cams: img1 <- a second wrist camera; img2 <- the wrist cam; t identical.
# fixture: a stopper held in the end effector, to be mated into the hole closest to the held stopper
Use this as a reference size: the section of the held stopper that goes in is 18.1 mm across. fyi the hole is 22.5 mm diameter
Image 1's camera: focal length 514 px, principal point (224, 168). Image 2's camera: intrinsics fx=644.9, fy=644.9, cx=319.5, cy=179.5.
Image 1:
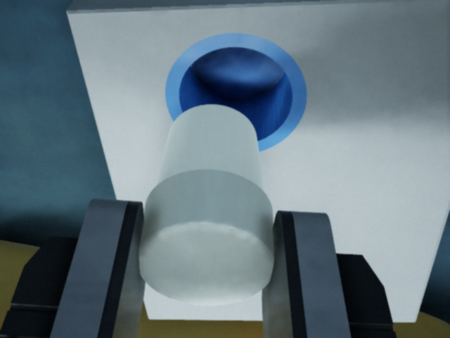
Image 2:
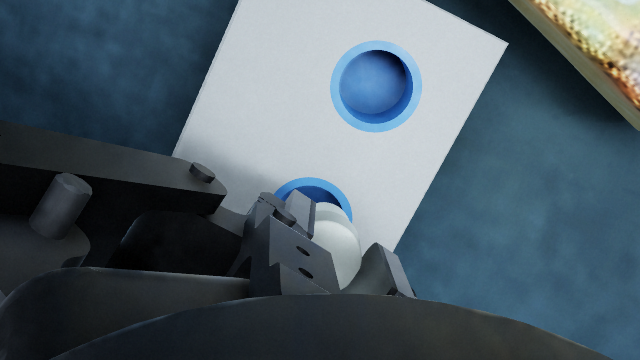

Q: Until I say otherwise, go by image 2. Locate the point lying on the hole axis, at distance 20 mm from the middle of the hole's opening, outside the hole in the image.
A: (307, 241)

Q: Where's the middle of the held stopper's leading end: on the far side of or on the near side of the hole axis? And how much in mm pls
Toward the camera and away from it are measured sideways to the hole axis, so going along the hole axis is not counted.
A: 1 mm to the near side

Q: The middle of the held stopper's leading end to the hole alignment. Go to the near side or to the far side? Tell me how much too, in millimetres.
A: 1 mm to the far side

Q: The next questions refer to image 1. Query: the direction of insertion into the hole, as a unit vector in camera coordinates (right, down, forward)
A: [0.05, -0.64, 0.77]

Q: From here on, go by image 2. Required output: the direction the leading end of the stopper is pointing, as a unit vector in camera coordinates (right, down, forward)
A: [0.01, -0.20, 0.98]

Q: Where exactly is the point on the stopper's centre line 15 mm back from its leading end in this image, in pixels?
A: (323, 241)

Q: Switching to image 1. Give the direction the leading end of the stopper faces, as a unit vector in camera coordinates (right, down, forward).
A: [0.02, -0.69, 0.72]

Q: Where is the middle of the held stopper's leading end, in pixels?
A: (213, 137)

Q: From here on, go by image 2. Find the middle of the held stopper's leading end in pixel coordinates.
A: (323, 227)

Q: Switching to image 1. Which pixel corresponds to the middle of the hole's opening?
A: (235, 99)

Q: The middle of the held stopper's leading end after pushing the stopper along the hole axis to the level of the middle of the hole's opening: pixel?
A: (216, 110)

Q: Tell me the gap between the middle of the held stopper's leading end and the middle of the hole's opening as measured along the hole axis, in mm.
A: 9

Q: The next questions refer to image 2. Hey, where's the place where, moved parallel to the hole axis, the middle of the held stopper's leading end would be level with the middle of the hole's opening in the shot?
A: (323, 217)

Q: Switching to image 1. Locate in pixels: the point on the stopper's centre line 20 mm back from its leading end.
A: (208, 218)

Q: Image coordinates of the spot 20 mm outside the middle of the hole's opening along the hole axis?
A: (230, 162)

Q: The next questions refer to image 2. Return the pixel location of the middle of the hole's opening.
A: (309, 219)

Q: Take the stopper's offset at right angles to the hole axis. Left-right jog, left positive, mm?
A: 5 mm

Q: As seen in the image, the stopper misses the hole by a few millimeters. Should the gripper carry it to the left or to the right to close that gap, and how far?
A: To the left, 5 mm

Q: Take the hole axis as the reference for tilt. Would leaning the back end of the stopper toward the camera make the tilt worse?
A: Yes

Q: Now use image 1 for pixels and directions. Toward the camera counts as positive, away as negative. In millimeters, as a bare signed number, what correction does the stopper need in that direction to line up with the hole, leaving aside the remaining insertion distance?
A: 3
